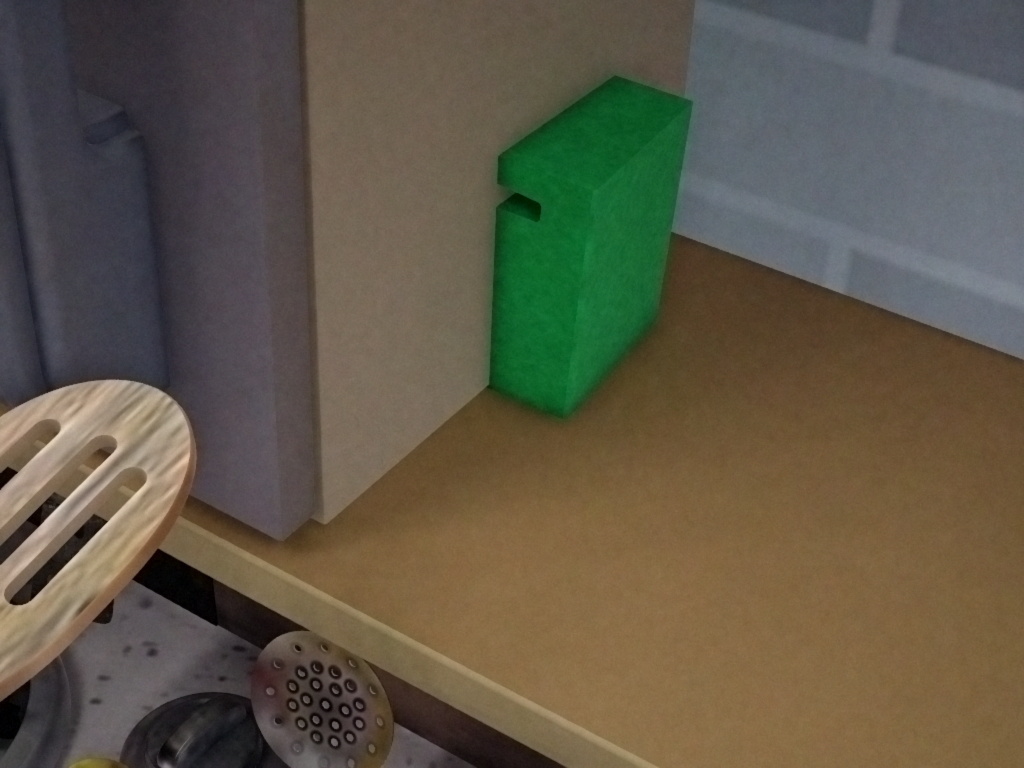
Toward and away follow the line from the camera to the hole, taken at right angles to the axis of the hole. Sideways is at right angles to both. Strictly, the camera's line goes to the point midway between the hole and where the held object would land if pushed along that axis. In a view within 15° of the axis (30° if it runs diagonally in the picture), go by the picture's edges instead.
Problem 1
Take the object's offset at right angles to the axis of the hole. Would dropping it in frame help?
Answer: Yes
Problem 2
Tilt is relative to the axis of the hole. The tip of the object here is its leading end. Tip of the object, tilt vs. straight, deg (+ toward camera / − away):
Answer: 9°
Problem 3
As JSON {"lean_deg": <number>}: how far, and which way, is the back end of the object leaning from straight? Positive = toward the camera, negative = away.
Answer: {"lean_deg": -9}
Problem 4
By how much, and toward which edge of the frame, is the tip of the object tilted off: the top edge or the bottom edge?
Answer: 6° toward the top edge
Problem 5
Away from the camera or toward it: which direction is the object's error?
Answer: Toward the camera.
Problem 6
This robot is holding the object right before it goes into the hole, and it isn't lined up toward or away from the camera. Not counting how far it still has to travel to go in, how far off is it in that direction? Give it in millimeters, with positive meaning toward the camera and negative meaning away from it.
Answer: +4.3 mm
